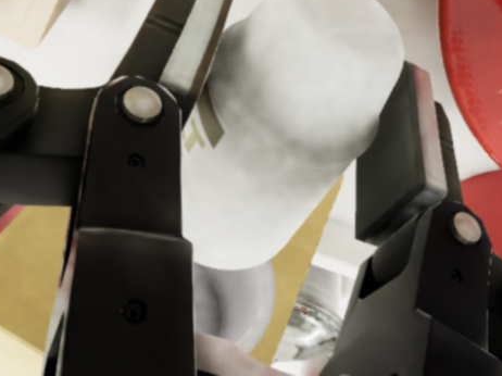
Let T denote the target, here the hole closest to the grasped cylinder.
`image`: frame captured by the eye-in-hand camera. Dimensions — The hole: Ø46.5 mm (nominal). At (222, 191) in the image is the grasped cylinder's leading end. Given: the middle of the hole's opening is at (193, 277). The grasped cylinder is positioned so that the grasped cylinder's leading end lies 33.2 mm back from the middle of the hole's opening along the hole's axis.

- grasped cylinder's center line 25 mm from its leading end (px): (257, 143)
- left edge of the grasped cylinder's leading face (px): (142, 173)
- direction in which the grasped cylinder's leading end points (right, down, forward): [-0.43, 0.58, 0.70]
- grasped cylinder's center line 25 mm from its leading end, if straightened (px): (257, 144)
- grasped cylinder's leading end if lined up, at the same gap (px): (231, 233)
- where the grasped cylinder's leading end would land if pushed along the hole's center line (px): (187, 239)
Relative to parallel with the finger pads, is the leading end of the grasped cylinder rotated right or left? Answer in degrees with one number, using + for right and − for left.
0
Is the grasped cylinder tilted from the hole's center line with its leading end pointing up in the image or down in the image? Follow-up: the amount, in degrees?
1° down
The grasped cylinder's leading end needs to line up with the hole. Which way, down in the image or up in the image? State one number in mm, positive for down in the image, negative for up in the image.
12.1
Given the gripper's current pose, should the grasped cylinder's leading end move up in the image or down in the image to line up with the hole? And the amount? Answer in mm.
12.1 mm down
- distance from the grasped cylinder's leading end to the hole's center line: 12.6 mm
